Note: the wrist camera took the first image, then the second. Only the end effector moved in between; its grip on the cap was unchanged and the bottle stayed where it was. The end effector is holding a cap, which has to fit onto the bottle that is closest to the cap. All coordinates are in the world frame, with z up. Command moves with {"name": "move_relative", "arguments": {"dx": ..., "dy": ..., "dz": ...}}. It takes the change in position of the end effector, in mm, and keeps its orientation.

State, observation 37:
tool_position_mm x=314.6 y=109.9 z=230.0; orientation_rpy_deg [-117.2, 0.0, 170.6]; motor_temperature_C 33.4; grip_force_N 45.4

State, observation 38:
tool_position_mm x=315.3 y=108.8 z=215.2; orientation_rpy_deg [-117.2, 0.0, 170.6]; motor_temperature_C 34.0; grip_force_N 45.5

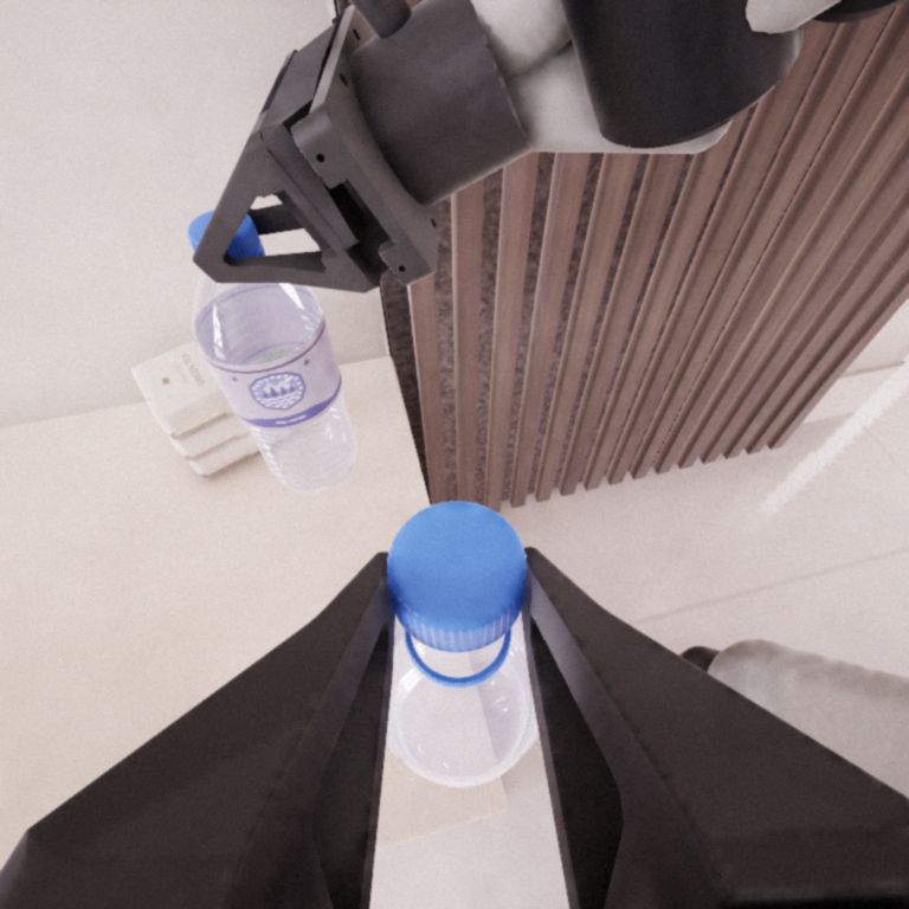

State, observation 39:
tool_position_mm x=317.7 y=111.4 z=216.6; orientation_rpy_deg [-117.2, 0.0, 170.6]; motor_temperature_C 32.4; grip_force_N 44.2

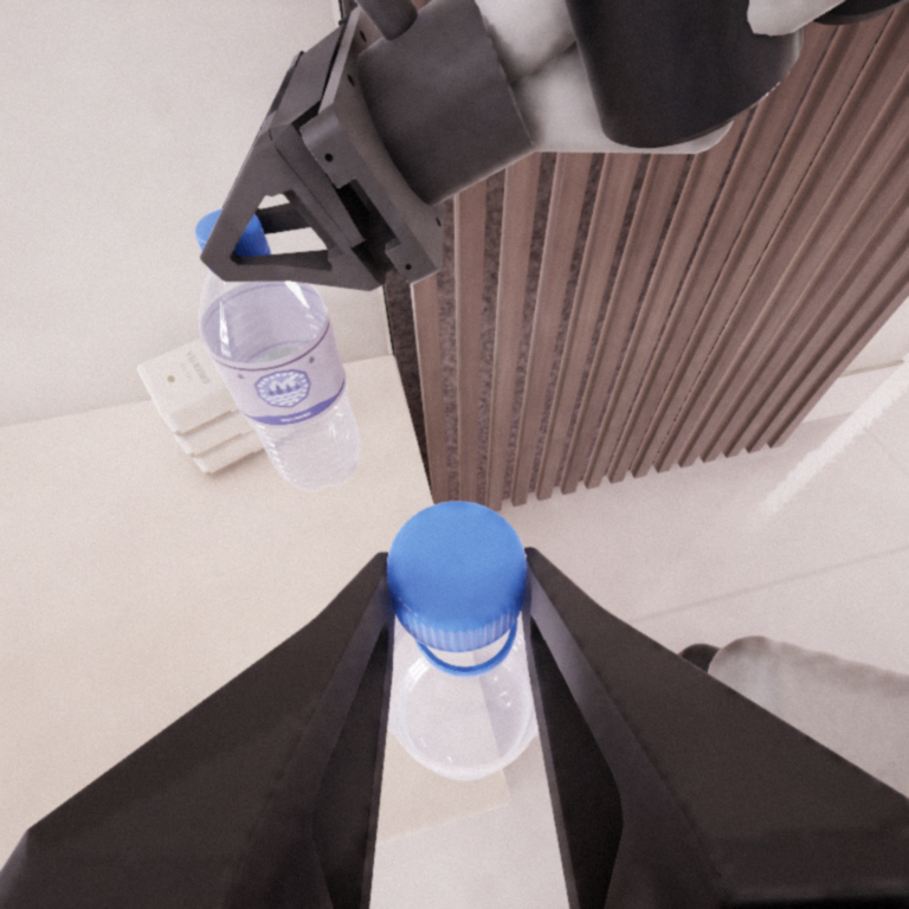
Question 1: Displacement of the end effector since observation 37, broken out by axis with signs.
x=3.1 y=1.5 z=-13.4
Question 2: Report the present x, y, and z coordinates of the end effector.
x=317.7 y=111.4 z=216.6
